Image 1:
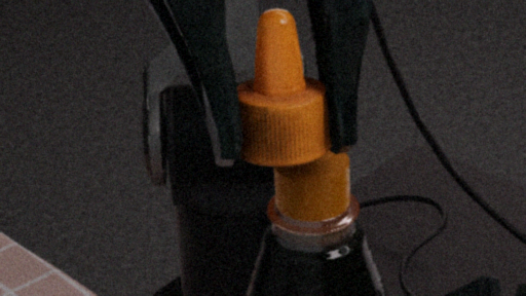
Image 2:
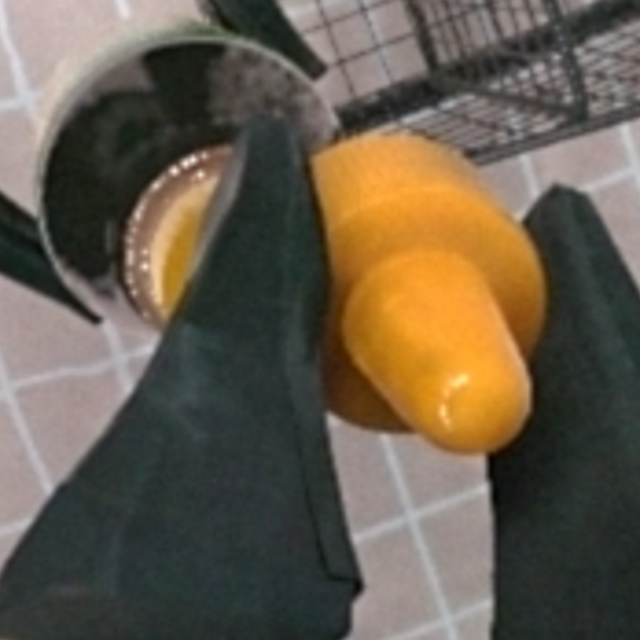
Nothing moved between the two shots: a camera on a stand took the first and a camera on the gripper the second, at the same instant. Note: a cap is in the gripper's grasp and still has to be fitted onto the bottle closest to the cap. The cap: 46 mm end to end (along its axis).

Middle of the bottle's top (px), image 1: [311, 161]
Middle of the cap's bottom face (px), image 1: [282, 146]
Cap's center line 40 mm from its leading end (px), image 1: [277, 28]
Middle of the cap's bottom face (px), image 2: [381, 259]
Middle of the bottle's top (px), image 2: [259, 287]
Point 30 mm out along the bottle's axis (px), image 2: [303, 349]
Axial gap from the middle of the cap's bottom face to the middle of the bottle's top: 0.012 m
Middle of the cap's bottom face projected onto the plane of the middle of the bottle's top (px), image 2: [358, 239]
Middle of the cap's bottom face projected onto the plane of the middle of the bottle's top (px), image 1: [283, 179]
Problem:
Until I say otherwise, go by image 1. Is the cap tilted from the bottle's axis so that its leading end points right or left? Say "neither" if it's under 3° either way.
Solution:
neither
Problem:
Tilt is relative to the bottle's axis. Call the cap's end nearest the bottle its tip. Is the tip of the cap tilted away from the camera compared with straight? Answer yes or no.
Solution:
no
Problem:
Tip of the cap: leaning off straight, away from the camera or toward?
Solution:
Toward
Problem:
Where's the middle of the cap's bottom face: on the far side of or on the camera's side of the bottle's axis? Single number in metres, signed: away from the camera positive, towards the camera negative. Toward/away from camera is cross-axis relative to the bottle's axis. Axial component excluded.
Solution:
-0.011
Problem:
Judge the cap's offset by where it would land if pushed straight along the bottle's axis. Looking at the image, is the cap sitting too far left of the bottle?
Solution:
Yes
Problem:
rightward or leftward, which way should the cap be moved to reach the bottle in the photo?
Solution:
rightward
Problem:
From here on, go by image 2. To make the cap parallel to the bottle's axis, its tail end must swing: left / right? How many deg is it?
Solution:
Right, 2.6°
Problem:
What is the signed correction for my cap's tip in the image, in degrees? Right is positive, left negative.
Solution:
-2.6°
